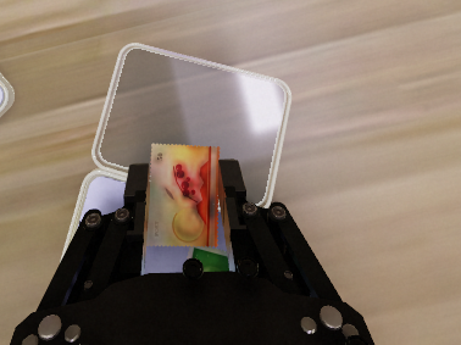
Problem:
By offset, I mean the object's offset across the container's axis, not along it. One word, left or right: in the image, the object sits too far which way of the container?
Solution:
right
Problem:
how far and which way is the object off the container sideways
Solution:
3.9 mm right
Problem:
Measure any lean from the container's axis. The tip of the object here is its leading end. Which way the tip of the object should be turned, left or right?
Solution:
It should be turned to the right.
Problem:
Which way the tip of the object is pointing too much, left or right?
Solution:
It points too much to the left.
